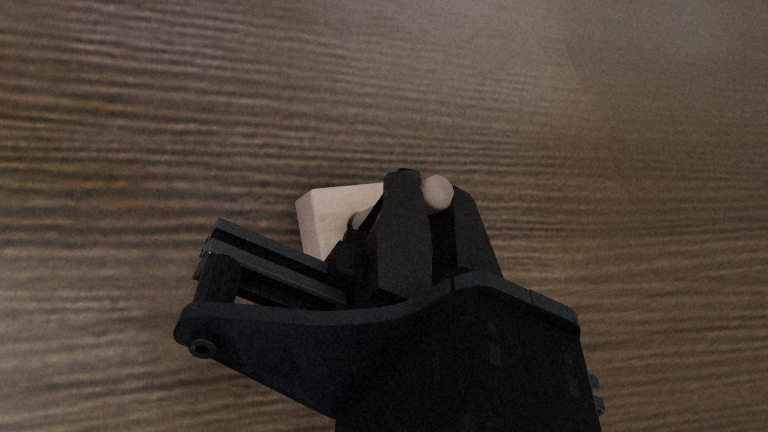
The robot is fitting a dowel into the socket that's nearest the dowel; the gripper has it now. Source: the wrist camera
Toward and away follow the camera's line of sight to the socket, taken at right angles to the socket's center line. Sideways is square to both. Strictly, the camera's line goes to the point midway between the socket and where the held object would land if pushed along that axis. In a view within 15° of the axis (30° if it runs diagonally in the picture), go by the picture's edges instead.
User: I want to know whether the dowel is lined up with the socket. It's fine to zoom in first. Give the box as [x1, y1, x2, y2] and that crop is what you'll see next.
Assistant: [300, 170, 400, 270]
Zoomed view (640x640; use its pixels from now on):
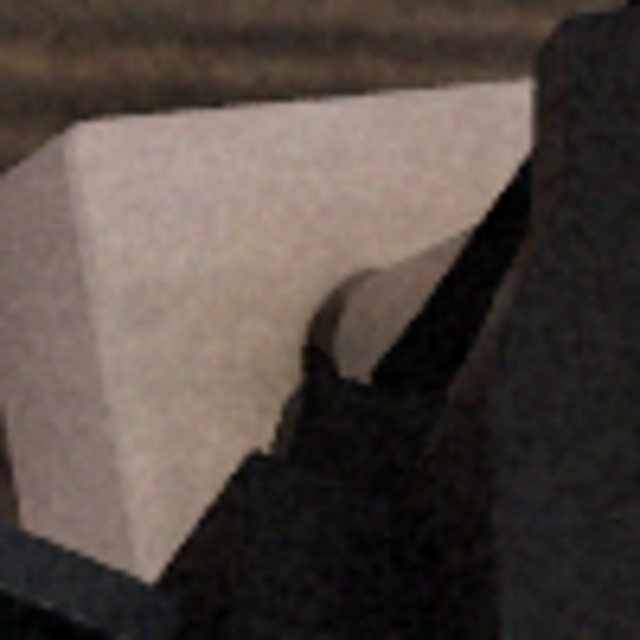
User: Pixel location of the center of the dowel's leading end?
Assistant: (419, 354)
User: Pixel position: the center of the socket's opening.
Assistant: (399, 366)
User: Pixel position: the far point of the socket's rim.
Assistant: (480, 328)
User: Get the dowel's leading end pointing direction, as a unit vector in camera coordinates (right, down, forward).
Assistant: [-0.39, 0.19, 0.90]
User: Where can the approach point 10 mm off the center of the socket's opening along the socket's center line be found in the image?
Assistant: (486, 325)
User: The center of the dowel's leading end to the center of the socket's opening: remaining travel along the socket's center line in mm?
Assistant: 3.2 mm
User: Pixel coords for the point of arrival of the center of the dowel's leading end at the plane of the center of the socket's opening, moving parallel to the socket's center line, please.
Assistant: (393, 367)
